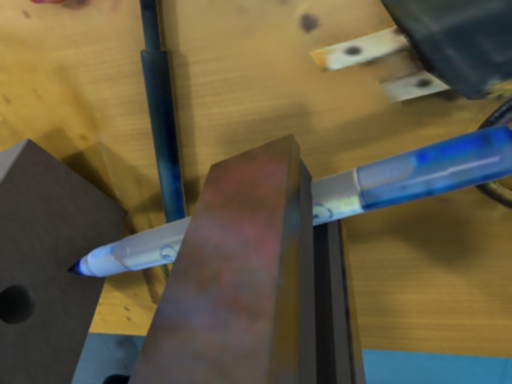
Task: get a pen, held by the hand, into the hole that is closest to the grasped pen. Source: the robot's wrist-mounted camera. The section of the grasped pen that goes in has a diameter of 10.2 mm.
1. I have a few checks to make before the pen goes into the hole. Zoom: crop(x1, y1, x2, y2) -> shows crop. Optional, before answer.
crop(0, 170, 190, 360)
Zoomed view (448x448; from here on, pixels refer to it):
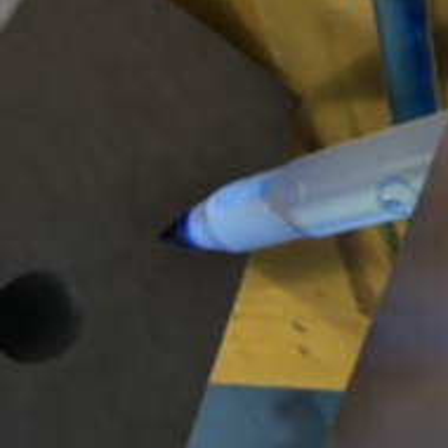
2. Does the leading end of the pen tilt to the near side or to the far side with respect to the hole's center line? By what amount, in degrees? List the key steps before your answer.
Leading end at [159, 238]
30 mm back along its center line: [319, 194]
If it were straight, that would be at [322, 194]
The difference has a component of 2.6 px to the near side
At about 6.04 px/mm, that's 2.6 / 6.04 = 0.4 mm
Its rear end leans asin(0.4 / 30) = 1° that way, so its leading end points to the far side
=> far side, 1°
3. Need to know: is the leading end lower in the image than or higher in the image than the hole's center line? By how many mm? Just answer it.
higher, 5.8 mm
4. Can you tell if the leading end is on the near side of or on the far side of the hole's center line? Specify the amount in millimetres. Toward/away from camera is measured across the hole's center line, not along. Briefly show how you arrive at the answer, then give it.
Leading end at [159, 238], hole at [39, 316]
Gap along the axis ≈ 3.9 mm
Pushed straight in, it lands at [141, 243]
Its miss has a component of 112.5 px to the far side
Scale that way ≈ 7.63 px/mm
Offset = 112.5 / 7.63 = 14.7 mm
=> far side, 14.7 mm
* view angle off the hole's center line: 31°
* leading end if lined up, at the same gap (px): [59, 311]
